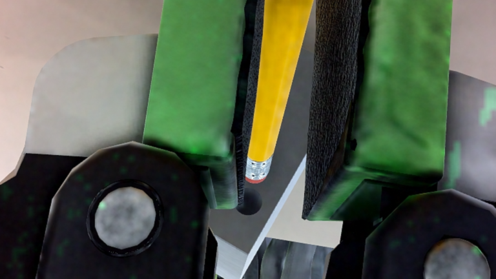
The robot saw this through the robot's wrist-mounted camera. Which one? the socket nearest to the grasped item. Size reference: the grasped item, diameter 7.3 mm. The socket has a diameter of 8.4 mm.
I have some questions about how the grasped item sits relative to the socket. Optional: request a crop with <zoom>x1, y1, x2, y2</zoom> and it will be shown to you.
<zoom>170, 140, 300, 270</zoom>
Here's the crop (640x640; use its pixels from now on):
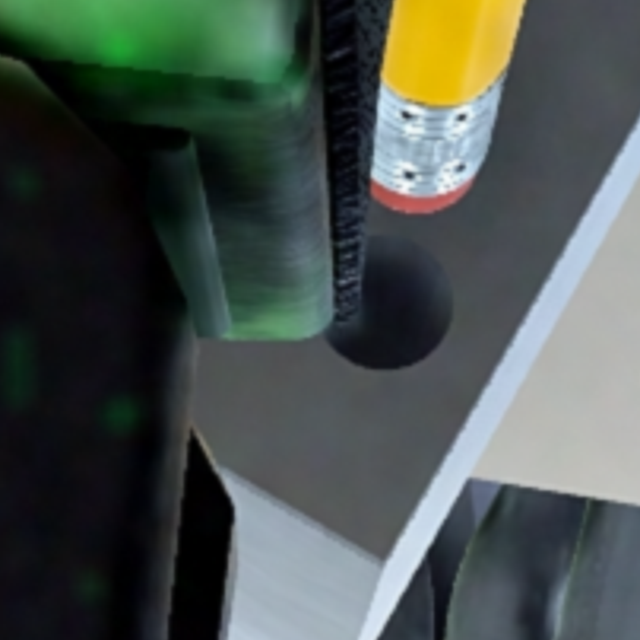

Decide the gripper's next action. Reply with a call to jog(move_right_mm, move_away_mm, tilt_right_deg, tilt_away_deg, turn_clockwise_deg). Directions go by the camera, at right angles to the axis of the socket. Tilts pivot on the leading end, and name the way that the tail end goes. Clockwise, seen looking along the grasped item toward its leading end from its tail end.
jog(0.1, -2.0, 1, 0, 0)

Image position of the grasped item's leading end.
(415, 160)

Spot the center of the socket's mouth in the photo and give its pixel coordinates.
(383, 301)

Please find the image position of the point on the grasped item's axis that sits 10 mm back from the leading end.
(429, 91)

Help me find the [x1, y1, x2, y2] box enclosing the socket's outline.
[313, 234, 452, 369]

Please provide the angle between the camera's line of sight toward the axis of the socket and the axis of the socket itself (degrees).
18

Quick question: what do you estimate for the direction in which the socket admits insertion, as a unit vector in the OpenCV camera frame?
[-0.08, 0.41, 0.91]

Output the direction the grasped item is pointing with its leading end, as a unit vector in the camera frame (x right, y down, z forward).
[-0.06, 0.41, 0.91]

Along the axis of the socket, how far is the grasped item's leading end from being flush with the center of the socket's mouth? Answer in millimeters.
18.5 mm

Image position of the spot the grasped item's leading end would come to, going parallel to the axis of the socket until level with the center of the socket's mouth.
(388, 269)

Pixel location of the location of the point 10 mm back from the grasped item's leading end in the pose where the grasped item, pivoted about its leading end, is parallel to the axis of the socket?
(432, 90)

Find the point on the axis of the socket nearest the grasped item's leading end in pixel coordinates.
(409, 195)
